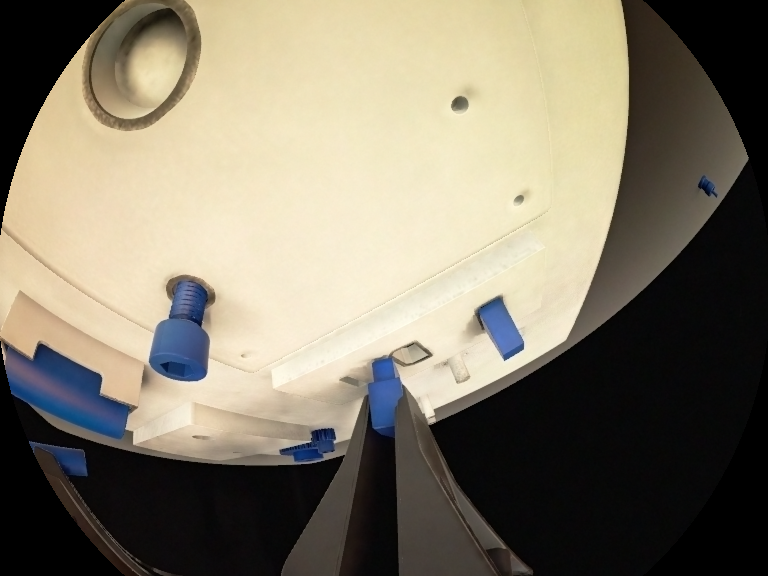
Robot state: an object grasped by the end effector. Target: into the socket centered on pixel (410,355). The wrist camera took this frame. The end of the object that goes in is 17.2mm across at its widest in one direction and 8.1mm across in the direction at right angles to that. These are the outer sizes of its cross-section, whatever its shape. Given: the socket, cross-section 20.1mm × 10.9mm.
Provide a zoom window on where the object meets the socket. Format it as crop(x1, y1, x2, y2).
crop(290, 310, 440, 460)
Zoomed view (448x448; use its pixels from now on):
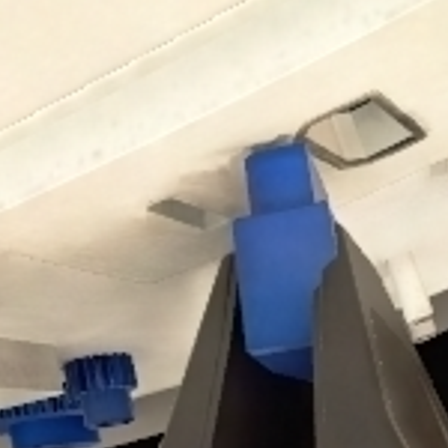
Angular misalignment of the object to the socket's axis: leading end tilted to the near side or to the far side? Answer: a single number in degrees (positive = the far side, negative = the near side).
5.6
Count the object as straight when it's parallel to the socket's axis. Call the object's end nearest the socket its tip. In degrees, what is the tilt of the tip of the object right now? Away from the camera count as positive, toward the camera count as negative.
+5.6°
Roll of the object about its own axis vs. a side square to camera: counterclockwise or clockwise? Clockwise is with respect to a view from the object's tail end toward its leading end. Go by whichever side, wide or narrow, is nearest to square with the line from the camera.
Counterclockwise
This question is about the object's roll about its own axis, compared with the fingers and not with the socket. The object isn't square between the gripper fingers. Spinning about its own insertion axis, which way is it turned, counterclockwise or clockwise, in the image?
clockwise
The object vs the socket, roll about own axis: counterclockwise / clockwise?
Clockwise
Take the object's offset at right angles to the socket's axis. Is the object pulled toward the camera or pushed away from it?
pulled
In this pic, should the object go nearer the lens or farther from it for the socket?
Farther
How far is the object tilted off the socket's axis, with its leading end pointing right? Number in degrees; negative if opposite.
6.8
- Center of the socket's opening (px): (360, 136)
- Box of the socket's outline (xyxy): [303, 100, 416, 163]
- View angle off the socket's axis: 67.8°
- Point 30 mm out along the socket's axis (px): (432, 342)
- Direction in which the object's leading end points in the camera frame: [-0.13, -0.72, 0.69]
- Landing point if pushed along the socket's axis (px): (281, 155)
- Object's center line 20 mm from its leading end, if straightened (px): (329, 317)
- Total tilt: 8.8°
